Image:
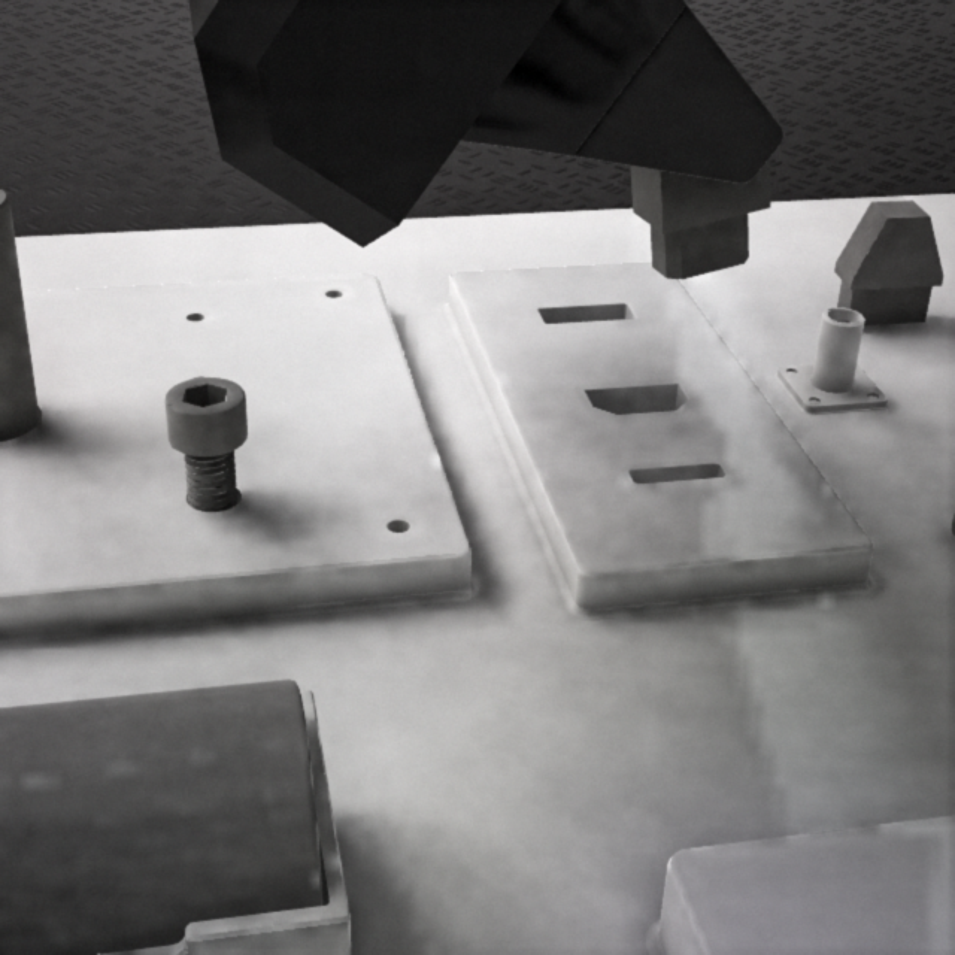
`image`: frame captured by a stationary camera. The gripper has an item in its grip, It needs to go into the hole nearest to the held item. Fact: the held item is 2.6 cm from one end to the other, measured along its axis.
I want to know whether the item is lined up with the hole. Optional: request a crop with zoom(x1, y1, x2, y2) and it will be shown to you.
zoom(510, 180, 880, 550)
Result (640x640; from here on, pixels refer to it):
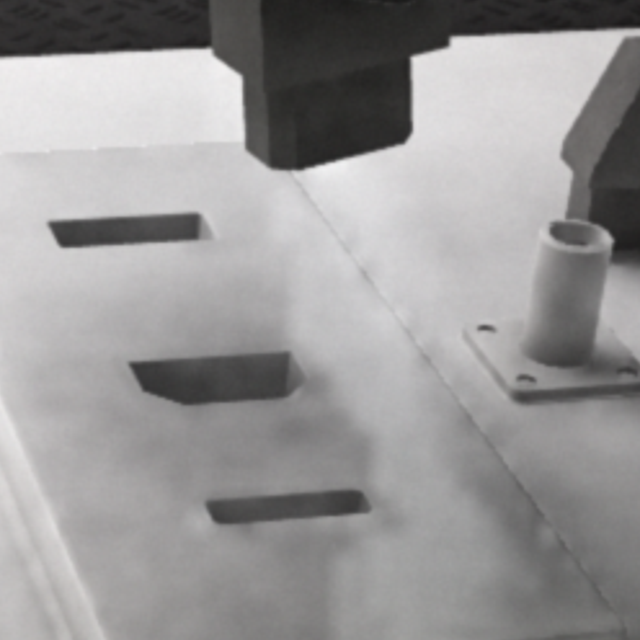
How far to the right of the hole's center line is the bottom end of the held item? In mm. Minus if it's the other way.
+9.0
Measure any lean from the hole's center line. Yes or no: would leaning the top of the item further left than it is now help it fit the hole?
no
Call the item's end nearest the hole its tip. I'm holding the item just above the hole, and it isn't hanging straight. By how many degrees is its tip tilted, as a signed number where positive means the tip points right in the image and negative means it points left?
7.7°
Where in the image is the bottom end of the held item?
[333, 144]
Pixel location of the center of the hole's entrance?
[222, 377]
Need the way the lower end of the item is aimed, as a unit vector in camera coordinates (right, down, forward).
[0.10, 0.85, 0.51]
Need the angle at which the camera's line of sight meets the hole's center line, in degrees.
61.7
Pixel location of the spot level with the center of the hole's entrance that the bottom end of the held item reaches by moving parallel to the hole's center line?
[305, 380]
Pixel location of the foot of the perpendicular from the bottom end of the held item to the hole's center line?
[245, 141]
